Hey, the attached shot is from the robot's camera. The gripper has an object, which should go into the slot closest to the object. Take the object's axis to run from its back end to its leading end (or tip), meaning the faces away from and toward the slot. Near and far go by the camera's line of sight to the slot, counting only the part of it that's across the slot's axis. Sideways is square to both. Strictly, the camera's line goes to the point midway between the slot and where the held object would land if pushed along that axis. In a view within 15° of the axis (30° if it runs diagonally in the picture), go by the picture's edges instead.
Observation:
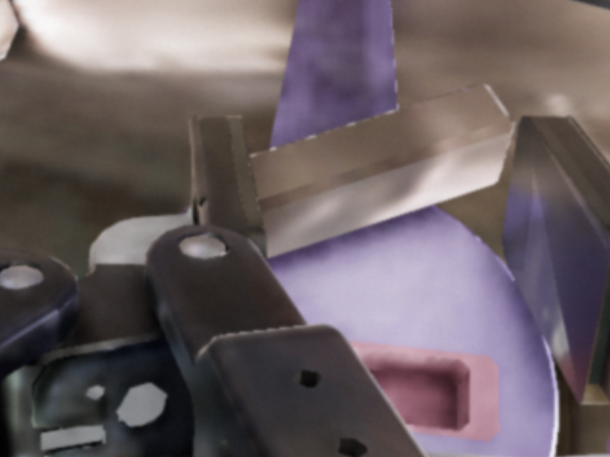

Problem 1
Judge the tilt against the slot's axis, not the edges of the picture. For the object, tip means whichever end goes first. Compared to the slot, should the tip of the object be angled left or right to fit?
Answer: Left.
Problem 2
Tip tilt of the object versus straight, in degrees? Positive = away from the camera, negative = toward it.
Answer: -9°
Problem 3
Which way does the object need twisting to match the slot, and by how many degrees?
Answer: Clockwise, 28°
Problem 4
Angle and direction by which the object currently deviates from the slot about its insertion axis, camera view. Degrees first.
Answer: 28° counterclockwise
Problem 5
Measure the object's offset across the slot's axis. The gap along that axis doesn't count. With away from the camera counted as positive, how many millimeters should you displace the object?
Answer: -25.5 mm
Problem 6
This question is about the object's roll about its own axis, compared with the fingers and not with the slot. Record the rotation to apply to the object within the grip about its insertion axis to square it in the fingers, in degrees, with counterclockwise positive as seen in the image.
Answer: -21°
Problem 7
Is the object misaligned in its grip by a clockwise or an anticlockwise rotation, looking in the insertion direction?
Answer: Anticlockwise
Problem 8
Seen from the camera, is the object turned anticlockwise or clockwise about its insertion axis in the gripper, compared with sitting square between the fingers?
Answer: Anticlockwise
